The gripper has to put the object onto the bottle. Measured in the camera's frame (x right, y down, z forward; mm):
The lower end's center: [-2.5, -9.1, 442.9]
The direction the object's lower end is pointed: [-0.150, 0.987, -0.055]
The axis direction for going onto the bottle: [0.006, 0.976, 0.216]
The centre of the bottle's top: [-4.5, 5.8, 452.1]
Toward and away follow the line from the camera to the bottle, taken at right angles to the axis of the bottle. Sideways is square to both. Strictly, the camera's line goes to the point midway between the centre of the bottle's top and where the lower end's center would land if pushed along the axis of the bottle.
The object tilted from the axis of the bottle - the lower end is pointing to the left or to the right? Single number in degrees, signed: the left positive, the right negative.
9
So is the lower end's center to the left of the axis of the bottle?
No
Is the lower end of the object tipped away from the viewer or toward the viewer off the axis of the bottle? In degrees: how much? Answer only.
16 deg toward
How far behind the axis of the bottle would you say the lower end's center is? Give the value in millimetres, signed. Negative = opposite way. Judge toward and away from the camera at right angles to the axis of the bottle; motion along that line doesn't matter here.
-5.8
